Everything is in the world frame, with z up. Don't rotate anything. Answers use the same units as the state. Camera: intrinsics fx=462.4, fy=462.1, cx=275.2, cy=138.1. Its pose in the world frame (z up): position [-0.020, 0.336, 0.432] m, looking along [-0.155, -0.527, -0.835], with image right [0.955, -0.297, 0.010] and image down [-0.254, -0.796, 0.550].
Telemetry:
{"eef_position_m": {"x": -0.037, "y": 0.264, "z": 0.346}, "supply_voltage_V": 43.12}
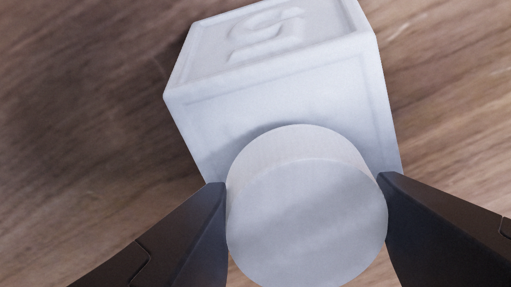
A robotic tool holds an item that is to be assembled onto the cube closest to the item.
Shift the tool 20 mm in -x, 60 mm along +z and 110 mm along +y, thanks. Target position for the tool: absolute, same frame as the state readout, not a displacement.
{"x": -0.057, "y": 0.374, "z": 0.406}

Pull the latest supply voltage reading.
43.12 V
